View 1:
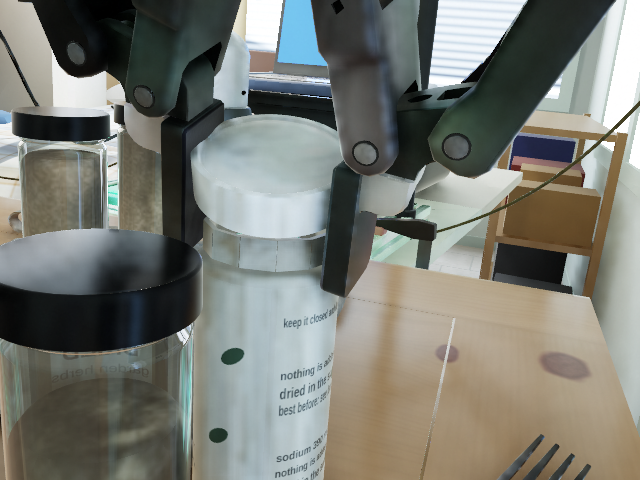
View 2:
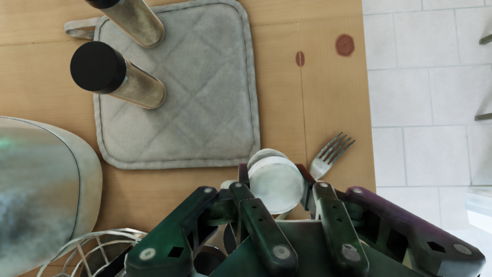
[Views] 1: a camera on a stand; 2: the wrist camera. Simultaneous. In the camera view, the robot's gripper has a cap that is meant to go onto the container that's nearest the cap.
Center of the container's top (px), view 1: [271, 221]
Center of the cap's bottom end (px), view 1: [274, 190]
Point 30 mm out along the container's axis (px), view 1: [278, 110]
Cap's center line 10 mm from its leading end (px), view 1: [275, 157]
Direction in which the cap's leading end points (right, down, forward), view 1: [-0.07, 0.79, 0.61]
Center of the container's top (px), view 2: [270, 174]
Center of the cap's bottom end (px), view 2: [273, 181]
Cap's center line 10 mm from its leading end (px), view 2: [275, 188]
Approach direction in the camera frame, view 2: [0.08, 0.04, 1.00]
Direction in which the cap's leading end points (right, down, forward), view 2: [-0.04, -0.31, 0.95]
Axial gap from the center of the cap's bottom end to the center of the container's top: 9.7 mm
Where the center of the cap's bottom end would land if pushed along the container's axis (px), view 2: [272, 179]
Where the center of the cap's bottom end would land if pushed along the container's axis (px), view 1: [272, 226]

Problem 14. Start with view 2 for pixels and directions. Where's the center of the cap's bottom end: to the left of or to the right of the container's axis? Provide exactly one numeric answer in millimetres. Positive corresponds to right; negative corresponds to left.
2.0

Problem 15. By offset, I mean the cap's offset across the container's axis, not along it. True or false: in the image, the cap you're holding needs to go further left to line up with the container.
True

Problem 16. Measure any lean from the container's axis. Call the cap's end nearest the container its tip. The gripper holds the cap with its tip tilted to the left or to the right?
The tip is tilted to the left.

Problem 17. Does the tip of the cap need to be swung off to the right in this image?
Yes.

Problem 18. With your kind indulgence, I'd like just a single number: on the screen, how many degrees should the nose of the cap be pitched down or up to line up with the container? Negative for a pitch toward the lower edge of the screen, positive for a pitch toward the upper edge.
-20°

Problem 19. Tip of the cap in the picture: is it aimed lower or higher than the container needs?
higher

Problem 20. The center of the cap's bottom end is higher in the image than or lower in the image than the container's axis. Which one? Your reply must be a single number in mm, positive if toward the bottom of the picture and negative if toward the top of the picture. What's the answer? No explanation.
4.0
